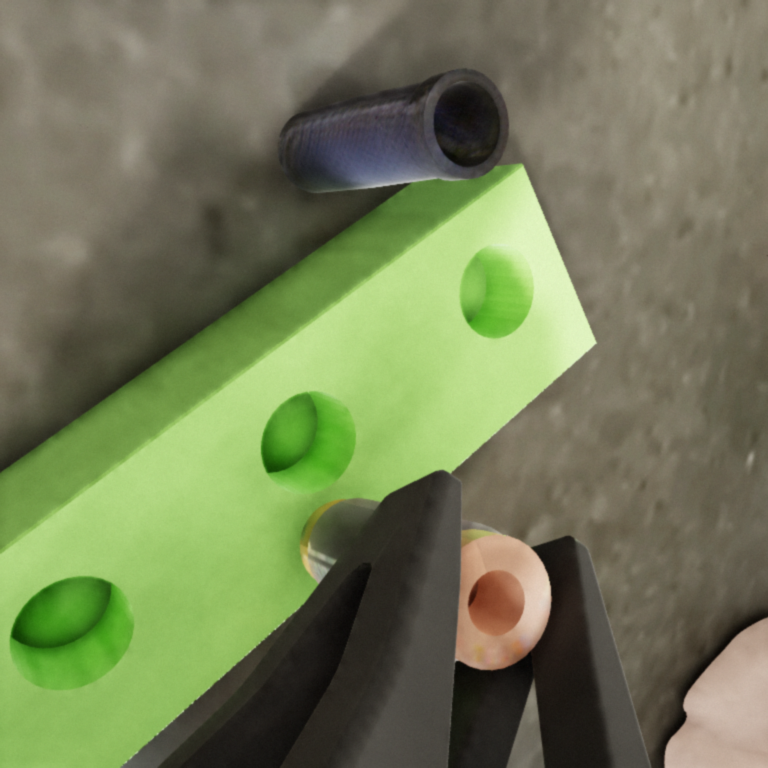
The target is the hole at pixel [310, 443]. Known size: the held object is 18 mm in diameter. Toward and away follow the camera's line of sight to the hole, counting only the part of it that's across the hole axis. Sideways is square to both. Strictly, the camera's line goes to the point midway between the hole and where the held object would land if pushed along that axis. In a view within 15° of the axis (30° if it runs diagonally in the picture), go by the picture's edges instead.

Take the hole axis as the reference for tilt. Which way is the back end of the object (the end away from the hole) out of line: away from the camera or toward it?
Toward it

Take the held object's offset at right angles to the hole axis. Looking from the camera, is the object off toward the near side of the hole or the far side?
Far side

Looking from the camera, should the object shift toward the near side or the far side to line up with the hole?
Near side

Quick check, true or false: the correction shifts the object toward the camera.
True

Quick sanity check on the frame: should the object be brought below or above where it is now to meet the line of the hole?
Above

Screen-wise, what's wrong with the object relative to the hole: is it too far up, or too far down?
It's too far down on the screen.

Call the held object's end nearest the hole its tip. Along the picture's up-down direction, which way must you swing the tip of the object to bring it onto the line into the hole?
Upward

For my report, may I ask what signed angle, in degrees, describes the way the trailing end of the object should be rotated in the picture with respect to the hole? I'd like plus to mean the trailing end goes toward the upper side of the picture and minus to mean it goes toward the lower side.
-5°

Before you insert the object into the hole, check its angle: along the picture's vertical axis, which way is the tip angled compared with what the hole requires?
Down
